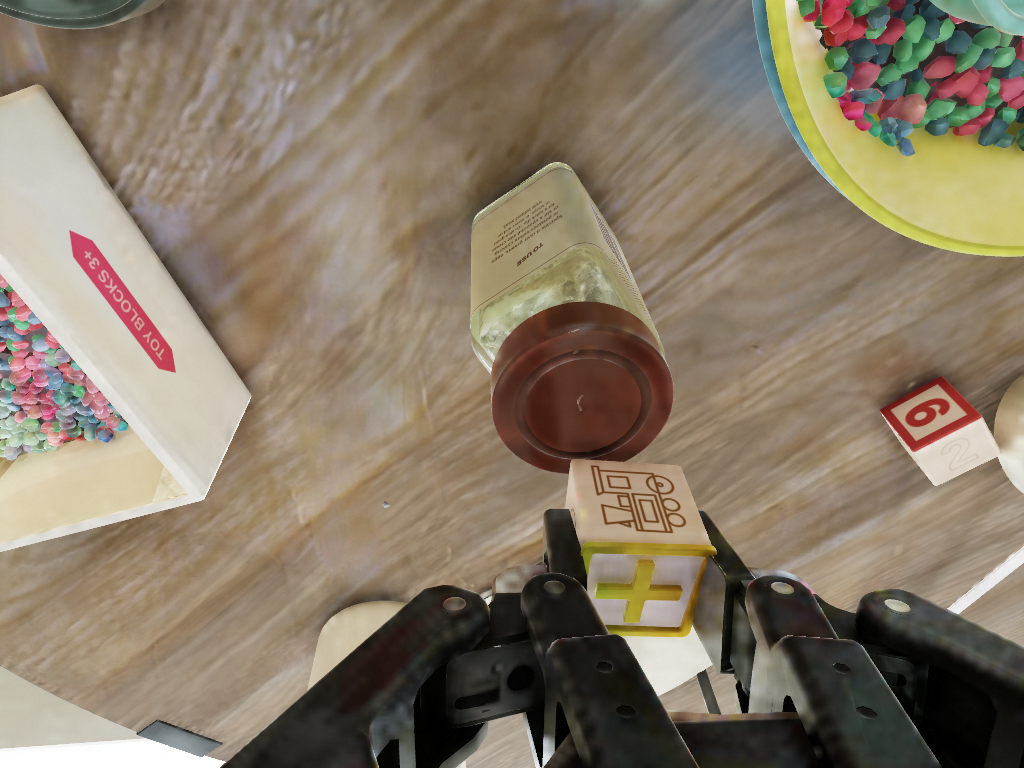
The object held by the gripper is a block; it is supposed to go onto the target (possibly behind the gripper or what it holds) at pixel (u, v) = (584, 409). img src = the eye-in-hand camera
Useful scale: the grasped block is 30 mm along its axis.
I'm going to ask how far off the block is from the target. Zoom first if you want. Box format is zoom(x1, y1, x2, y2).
zoom(360, 280, 810, 730)
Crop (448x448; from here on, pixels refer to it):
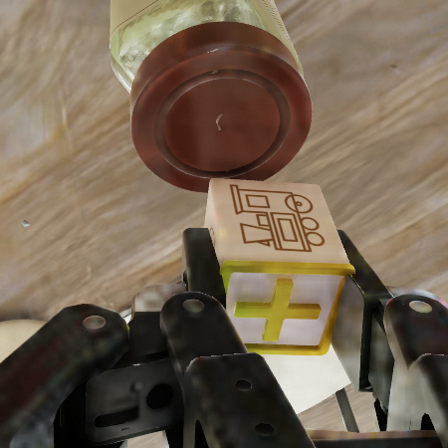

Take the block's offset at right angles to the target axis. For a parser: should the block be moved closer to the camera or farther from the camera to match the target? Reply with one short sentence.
It should be moved closer to the camera.

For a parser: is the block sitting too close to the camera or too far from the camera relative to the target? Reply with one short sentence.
It is too far from the camera.

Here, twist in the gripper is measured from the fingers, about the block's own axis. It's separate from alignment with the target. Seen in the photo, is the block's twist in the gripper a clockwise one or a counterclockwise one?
It's a clockwise twist.

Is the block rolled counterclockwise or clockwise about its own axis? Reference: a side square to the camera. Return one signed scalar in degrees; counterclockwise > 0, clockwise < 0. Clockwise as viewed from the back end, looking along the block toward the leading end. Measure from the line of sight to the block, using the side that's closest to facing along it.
-16.9

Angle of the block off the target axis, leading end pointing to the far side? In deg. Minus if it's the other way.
5.6

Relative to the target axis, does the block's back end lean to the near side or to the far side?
Near side

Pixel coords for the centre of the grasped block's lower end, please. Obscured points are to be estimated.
(257, 223)

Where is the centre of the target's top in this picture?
(223, 129)

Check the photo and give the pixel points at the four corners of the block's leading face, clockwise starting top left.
(209, 176), (320, 180), (300, 265), (199, 262)

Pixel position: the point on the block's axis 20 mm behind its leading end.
(269, 280)

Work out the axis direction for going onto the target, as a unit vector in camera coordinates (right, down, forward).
[-0.05, -0.59, 0.81]

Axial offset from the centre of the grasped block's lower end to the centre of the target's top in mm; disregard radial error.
4.7 mm

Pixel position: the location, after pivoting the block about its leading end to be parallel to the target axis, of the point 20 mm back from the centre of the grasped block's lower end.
(272, 285)

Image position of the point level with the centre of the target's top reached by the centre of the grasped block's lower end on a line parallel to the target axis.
(254, 210)

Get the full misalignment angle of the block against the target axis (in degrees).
5.6
